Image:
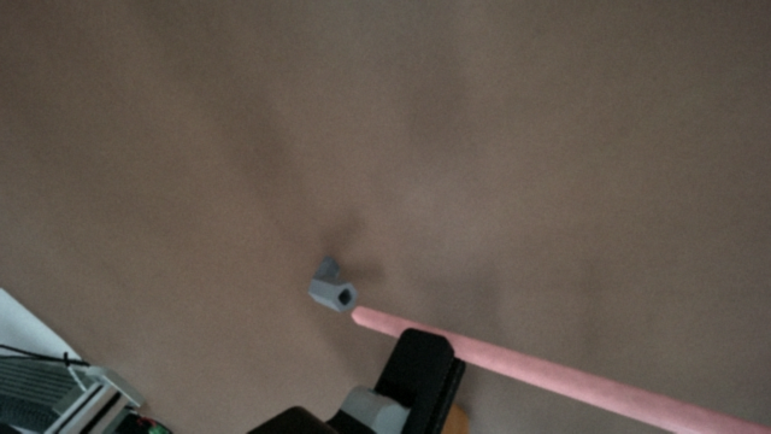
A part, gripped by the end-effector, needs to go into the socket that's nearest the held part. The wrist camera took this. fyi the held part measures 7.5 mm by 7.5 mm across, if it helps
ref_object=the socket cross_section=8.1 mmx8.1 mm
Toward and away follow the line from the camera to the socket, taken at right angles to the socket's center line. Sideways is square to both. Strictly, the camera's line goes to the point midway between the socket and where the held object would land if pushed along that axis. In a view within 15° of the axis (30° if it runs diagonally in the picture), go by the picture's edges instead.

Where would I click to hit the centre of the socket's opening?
(345, 297)

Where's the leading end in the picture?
(356, 313)

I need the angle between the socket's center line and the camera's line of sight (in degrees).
33

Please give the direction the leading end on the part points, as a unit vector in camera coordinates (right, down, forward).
[-0.69, 0.03, 0.72]

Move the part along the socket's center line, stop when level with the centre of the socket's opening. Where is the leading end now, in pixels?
(338, 306)

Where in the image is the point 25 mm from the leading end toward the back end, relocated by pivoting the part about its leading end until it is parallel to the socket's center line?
(385, 326)

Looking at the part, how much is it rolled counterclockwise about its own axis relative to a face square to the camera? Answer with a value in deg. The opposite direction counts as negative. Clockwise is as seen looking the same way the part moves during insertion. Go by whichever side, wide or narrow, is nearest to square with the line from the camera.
-30

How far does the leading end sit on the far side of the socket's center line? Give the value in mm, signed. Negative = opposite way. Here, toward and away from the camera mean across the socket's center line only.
-2

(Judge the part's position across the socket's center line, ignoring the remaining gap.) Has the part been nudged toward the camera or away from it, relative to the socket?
Toward it

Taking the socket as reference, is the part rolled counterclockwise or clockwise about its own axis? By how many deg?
3° clockwise

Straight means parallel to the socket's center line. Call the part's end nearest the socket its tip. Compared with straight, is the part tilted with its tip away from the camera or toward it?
It's tilted with its tip toward the camera.

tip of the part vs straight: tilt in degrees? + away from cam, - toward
-5°

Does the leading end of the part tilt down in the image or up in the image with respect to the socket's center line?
down

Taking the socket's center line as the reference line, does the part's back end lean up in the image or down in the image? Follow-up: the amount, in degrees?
3° up
